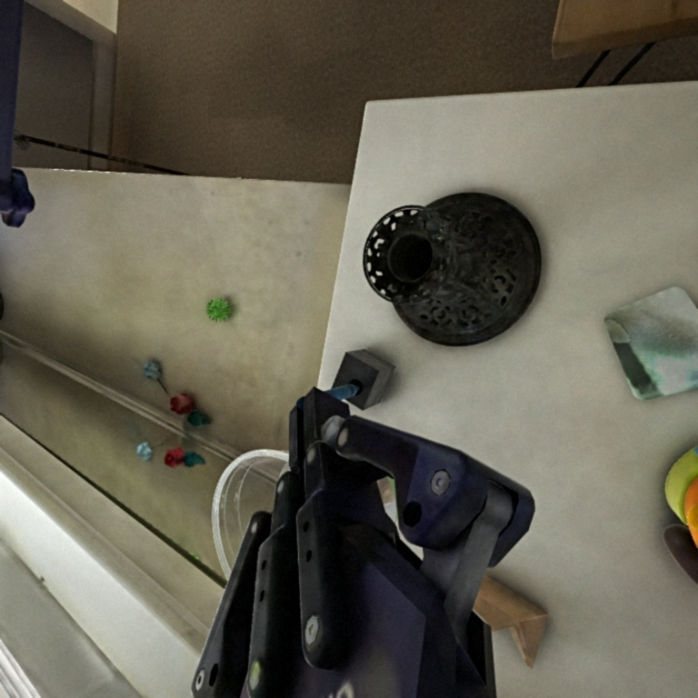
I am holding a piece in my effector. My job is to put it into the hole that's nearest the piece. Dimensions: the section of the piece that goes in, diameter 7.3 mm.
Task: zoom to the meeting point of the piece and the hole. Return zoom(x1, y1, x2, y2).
zoom(290, 320, 390, 420)
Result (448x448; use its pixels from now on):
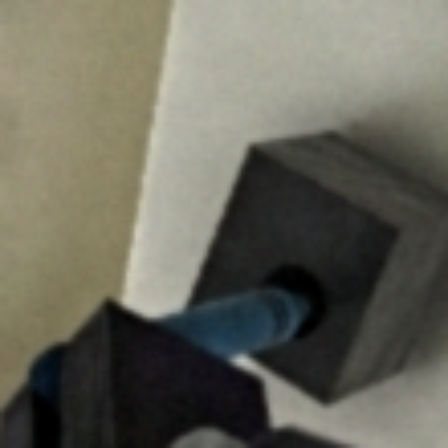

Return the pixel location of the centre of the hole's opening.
(291, 301)

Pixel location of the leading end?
(300, 306)

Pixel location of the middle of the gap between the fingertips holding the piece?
(134, 398)

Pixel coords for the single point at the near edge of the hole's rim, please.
(322, 291)

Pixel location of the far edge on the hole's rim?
(261, 312)

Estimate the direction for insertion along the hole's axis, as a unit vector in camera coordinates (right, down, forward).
[0.50, -0.07, 0.86]

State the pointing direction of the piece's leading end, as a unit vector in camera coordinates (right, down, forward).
[0.33, 0.00, 0.94]

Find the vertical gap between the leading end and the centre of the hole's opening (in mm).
0.5

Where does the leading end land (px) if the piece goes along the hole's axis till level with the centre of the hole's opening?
(301, 306)

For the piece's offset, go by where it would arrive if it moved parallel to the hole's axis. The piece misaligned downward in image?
Yes

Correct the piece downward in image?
No

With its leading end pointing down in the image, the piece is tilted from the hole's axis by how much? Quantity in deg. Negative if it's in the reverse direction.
0

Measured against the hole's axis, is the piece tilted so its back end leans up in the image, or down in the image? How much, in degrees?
0°

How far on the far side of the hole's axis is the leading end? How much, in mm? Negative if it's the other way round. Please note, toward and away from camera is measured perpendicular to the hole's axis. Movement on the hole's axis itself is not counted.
-1.5

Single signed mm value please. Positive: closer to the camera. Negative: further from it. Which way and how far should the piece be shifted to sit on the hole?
-1.5

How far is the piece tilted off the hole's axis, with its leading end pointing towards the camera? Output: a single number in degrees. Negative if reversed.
-11

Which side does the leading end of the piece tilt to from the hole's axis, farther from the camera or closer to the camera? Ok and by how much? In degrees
11° farther
